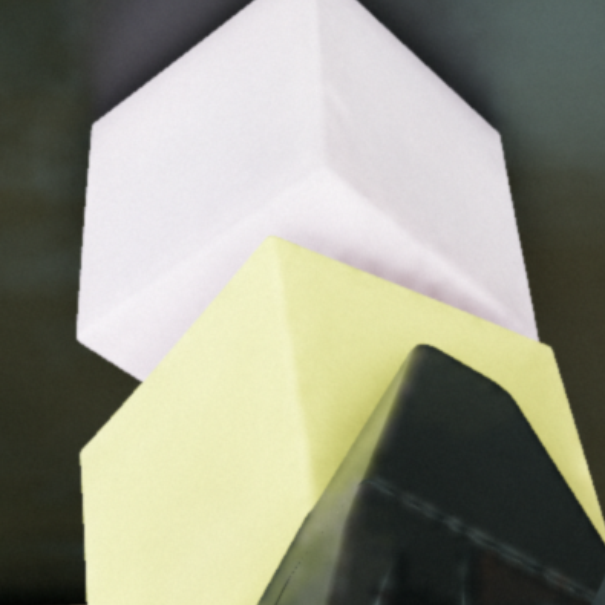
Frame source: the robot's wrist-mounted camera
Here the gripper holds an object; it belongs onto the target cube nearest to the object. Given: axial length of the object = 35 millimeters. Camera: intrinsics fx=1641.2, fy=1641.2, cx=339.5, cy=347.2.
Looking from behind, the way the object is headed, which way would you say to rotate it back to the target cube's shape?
Clockwise.
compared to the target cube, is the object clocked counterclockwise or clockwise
counterclockwise
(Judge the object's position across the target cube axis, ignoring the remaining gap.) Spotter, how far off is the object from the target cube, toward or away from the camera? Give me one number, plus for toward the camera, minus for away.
+2.0 mm
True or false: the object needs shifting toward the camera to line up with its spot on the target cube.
False
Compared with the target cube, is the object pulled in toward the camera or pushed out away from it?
Pulled in
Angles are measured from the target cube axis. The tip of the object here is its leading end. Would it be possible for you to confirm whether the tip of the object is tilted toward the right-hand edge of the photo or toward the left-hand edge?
It is tilted toward the left-hand edge.
